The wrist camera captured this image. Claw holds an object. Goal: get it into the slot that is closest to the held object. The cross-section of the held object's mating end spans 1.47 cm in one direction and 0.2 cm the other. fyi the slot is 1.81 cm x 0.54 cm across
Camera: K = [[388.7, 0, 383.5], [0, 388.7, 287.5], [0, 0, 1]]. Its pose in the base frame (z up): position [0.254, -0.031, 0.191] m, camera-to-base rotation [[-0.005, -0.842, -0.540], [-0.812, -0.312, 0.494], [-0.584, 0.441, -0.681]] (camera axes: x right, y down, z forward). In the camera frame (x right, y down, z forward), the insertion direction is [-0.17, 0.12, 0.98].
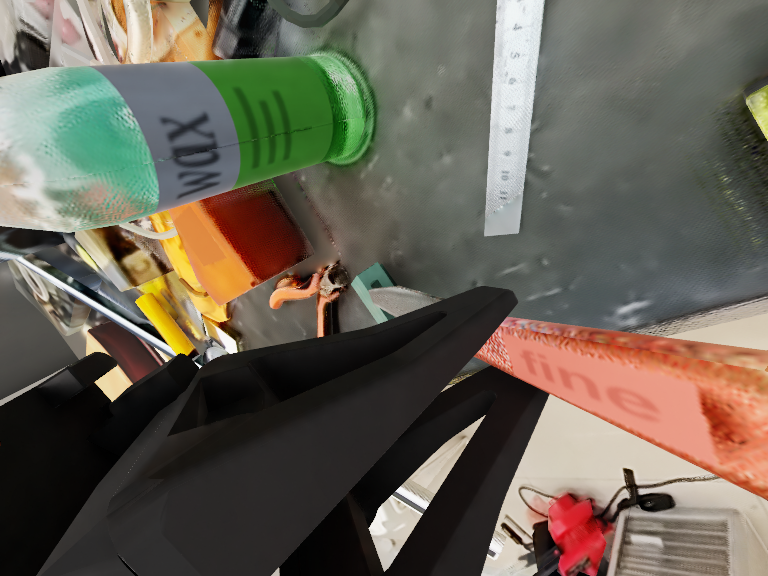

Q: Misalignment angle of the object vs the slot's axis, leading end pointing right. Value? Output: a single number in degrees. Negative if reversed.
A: -8
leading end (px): (371, 296)
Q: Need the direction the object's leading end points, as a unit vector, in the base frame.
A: [-0.46, 0.74, -0.49]
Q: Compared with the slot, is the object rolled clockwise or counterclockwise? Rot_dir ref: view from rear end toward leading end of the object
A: clockwise
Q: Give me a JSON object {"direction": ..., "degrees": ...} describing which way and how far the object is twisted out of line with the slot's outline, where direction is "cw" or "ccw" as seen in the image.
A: {"direction": "cw", "degrees": 10}
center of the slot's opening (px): (381, 294)
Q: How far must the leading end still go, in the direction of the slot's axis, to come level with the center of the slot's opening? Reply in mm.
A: Unclear when looking along the axis: probably 0 to 22 mm. A look from the side would help.
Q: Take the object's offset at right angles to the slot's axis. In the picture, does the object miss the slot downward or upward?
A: It misses downward in the picture.
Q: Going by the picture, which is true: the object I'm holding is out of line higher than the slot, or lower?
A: lower
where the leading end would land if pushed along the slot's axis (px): (370, 297)
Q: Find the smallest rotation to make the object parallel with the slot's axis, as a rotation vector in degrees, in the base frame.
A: [-5, 4, 11]
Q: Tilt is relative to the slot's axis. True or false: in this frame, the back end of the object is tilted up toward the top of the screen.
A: False
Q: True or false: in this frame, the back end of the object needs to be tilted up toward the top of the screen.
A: True
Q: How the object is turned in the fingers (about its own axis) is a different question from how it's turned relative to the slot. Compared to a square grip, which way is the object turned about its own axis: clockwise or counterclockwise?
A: clockwise
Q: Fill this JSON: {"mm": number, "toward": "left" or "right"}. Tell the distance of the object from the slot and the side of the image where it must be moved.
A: {"mm": 6.3, "toward": "right"}
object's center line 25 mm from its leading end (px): (386, 300)
